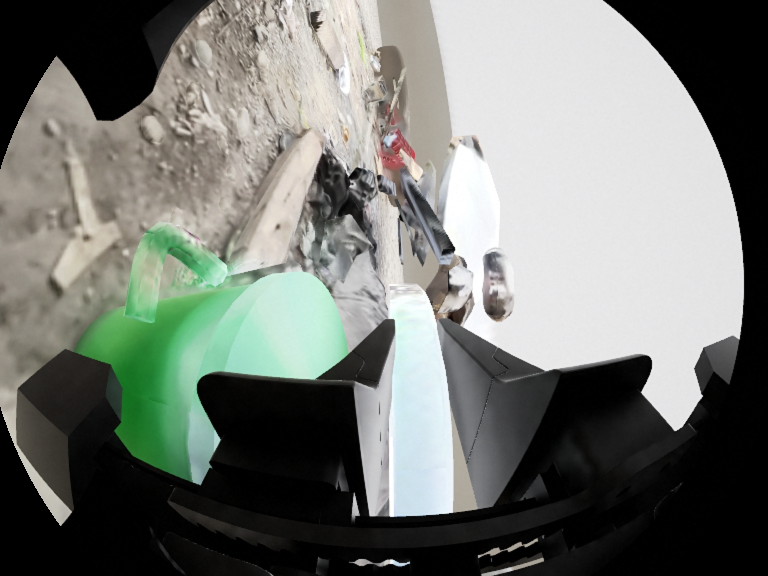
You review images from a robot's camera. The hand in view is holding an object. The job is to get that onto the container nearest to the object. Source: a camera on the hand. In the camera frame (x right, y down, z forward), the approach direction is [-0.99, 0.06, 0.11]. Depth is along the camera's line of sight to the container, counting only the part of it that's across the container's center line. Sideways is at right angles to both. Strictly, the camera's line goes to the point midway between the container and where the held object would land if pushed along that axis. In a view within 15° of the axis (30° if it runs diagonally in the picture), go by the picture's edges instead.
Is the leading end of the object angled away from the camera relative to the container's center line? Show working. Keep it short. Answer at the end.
If it were straight, the object would be seen about 84° from end-on
It's seen about 91° from end-on
Its rear end leans 91 - 84 = 7° away from the camera, so its leading end points towards the camera
So: no
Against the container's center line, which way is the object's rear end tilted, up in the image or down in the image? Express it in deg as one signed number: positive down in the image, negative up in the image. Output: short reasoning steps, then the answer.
Leading end at x=390, y=444
10 mm back along its center line: x=404, y=444
If it were straight, that would be at x=404, y=444
The difference has a component of 0.2 px up in the image
At about 1.41 px/mm, that's 0.2 / 1.41 = 0.1 mm
Its rear end leans asin(0.1 / 10) = 1° that way, so its leading end points down in the image
So: -1
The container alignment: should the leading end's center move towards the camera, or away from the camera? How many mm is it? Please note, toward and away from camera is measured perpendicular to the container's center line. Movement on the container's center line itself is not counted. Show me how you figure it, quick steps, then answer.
Leading end at x=390, y=444, container at x=317, y=428
Gap along the axis ≈ 43.1 mm
Pushed straight on, it lands at x=328, y=441
Its miss has a component of 11.7 px away from the camera
Scale that way ≈ 0.49 px/mm
Offset = 11.7 / 0.49 = 23.9 mm
So: towards, 23.9 mm
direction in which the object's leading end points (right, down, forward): [-1.00, 0.01, 0.01]
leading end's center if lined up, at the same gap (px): x=386, y=431
